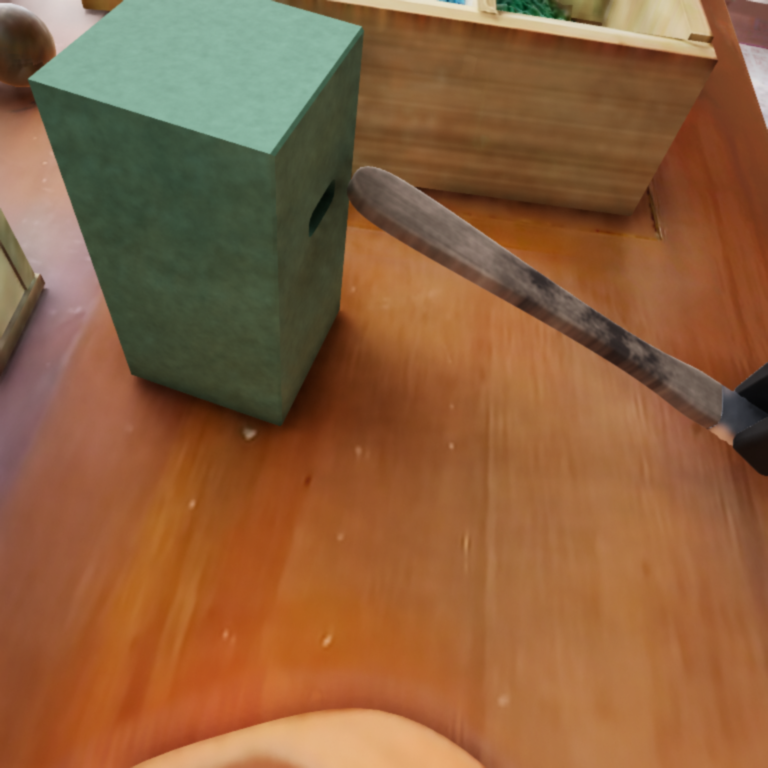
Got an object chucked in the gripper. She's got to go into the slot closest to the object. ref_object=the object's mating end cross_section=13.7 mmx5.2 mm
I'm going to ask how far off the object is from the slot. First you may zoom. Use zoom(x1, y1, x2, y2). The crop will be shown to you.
zoom(290, 10, 630, 350)
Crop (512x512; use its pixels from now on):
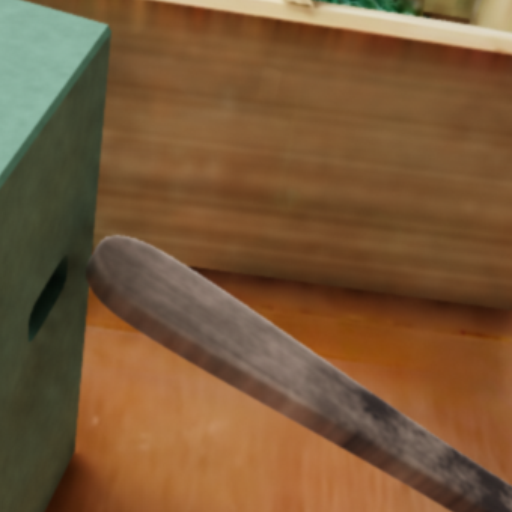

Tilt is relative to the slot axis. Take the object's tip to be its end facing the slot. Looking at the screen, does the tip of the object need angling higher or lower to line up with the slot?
Lower

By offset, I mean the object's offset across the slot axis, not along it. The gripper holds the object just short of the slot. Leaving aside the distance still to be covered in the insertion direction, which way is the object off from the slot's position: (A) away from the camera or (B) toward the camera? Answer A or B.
A

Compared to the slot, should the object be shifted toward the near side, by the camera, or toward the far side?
Toward the near side, 5 mm.

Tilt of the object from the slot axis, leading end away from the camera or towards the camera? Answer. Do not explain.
towards

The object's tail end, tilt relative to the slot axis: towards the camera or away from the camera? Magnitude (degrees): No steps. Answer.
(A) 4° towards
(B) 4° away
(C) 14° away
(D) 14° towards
C
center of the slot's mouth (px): (48,297)
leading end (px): (92,253)
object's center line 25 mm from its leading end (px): (238,345)
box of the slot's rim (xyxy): [28, 254, 67, 342]
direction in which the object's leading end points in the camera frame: [-0.85, -0.48, -0.20]
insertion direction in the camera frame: [-0.94, -0.32, 0.09]
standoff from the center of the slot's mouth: 0.3 cm
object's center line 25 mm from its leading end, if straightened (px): (259,305)
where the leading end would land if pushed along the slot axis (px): (71,247)
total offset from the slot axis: 0.9 cm
